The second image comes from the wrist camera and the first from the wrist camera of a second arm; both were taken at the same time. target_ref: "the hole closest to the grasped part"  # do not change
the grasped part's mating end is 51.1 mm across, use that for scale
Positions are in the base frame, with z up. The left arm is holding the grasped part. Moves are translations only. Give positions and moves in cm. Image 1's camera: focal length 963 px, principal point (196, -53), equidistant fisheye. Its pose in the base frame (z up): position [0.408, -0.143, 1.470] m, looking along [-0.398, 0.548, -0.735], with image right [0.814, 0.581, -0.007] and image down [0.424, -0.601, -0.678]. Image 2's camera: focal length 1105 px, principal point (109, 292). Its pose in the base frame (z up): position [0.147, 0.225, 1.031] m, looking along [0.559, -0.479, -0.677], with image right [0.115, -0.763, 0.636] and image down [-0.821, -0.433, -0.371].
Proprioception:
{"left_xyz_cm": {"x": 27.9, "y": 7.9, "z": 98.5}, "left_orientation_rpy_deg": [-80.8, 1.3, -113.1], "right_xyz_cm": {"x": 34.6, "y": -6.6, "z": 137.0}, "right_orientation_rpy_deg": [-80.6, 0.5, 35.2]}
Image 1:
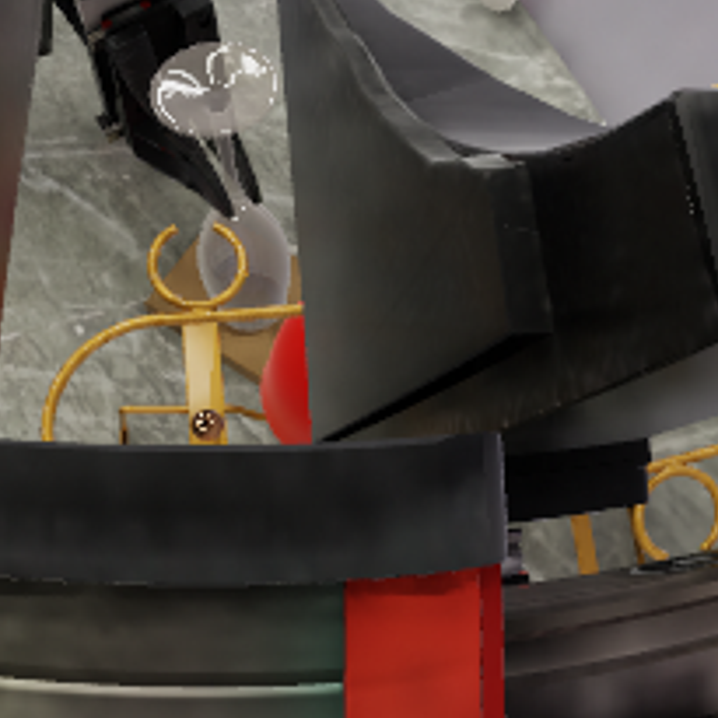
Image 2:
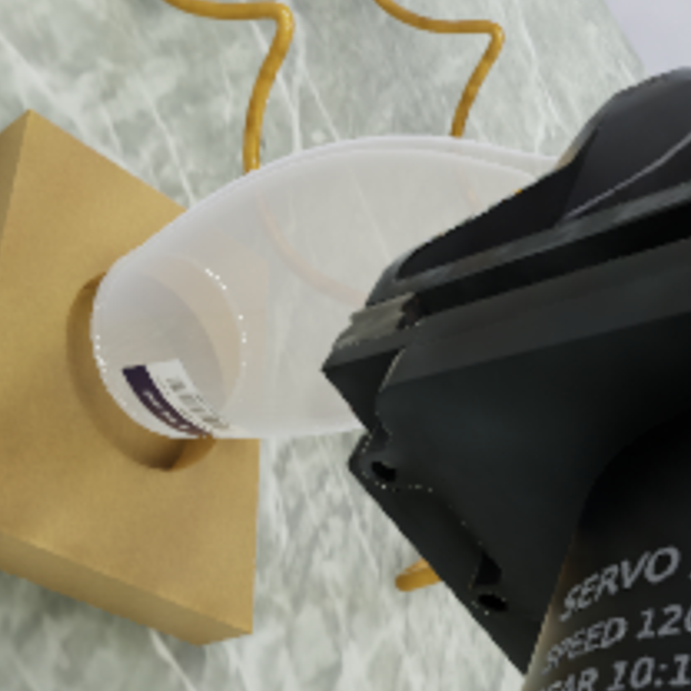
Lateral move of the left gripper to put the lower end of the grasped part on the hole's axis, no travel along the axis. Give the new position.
{"x": 27.4, "y": 7.9, "z": 98.5}

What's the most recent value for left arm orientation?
[-80.8, 1.3, -113.1]
